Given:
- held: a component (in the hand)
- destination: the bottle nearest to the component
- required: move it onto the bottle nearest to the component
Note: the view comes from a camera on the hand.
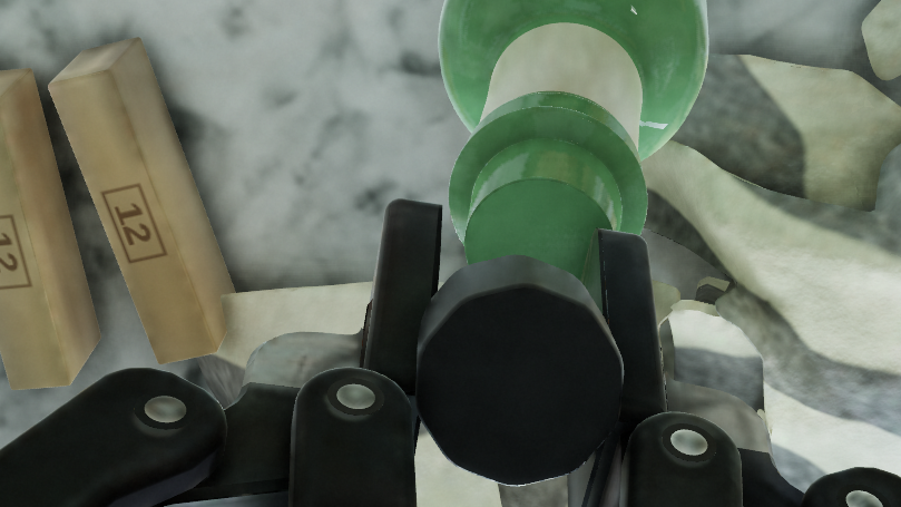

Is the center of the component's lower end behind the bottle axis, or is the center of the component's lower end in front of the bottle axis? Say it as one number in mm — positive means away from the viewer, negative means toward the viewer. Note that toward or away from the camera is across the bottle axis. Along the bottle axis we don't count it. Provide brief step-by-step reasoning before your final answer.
Leading end at (512,349), bottle at (539,248)
Gap along the axis ≈ 30.6 mm
Pushed straight on, it lands at (532,237)
Its miss has a component of 8.9 px toward the viewer
Scale that way ≈ 6.88 px/mm
Offset = 8.9 / 6.88 = 1.3 mm
So: -1.3

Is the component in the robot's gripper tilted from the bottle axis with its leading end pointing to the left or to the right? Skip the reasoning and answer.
left

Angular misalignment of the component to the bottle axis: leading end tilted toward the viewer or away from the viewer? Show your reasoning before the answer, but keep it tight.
Leading end at (512,349)
10 mm back along its center line: (516,376)
If it were straight, that would be at (504,393)
The difference has a component of 18.1 px toward the viewer
At about 7.97 px/mm, that's 18.1 / 7.97 = 2.3 mm
Its back end leans asin(2.3 / 10) = 13° that way, so its leading end points away from the viewer
So: away

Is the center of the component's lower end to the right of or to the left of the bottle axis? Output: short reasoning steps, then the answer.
Leading end at (512,349), bottle at (539,248)
Gap along the axis ≈ 30.6 mm
Pushed straight on, it lands at (532,237)
Its miss has a component of 8.7 px to the left
Scale that way ≈ 7.61 px/mm
Offset = 8.7 / 7.61 = 1.1 mm
So: left

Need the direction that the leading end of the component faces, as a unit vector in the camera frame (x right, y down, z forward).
[-0.08, -0.19, 0.98]

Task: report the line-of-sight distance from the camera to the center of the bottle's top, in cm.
22.3 cm
